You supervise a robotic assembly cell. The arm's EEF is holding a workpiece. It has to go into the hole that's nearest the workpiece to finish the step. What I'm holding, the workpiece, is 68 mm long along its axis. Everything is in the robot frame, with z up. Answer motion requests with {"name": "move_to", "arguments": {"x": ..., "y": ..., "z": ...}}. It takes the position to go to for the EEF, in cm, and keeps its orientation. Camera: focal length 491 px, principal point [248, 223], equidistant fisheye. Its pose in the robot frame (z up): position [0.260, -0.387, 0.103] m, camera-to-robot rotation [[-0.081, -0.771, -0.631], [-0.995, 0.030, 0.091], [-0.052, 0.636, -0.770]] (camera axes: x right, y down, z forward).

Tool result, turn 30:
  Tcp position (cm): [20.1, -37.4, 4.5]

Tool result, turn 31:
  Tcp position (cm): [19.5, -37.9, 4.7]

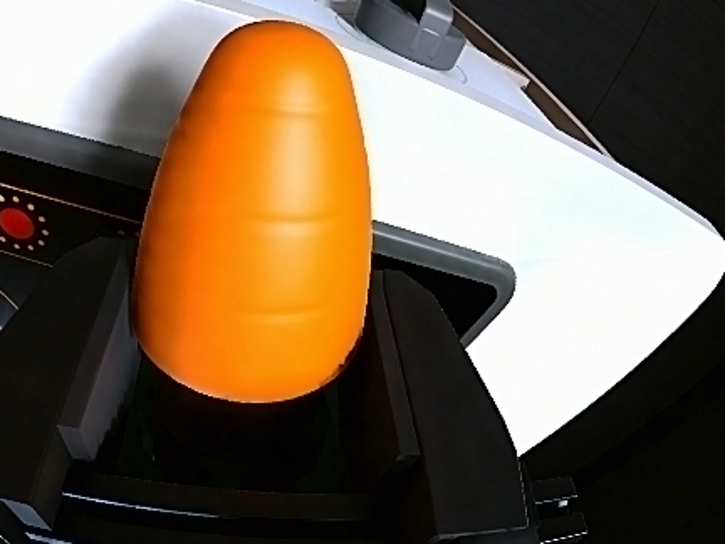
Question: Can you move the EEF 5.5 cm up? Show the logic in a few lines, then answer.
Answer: Now at [19.5, -37.9, 4.7]
Move by [0.0, 0.0, 5.5]
x: 19.5 + 0.0 = 19.5
y: -37.9 + 0.0 = -37.9
z: 4.7 + 5.5 = 10.2
=> {"name": "move_to", "arguments": {"x": 19.5, "y": -37.9, "z": 10.2}}

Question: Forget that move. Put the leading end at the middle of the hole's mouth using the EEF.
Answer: {"name": "move_to", "arguments": {"x": 19.1, "y": -37.9, "z": 5.0}}
